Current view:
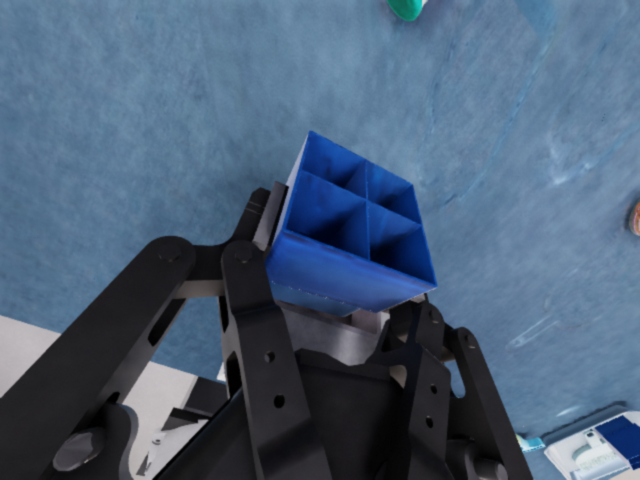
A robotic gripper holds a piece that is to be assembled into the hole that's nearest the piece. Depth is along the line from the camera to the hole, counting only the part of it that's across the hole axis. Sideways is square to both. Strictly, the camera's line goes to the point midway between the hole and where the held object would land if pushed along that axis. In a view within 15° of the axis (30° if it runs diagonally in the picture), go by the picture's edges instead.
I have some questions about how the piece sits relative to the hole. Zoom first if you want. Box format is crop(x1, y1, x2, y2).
crop(80, 50, 430, 400)
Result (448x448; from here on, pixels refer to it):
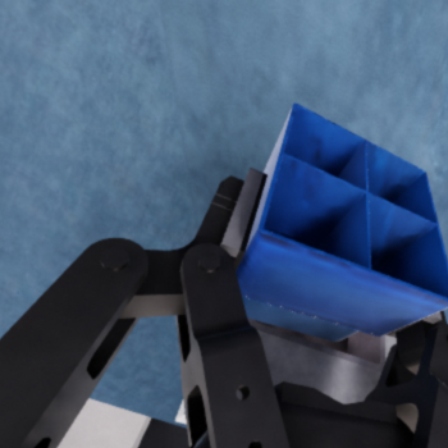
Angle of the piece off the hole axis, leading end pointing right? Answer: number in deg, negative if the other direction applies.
-1
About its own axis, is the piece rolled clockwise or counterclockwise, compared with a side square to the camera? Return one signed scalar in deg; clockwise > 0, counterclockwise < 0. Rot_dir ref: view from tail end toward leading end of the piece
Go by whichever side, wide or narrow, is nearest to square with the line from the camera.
-28
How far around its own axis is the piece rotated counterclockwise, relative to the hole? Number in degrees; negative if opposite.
4
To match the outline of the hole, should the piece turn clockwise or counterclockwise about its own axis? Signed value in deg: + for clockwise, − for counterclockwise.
4
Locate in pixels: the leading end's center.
[296, 270]
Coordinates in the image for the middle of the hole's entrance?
[329, 284]
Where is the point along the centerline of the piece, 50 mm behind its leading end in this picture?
[352, 209]
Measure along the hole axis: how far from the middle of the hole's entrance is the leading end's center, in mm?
3.3 mm
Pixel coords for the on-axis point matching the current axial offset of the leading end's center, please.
[332, 281]
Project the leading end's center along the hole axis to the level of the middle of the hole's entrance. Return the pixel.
[294, 273]
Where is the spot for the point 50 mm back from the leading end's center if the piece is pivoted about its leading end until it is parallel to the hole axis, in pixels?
[350, 208]
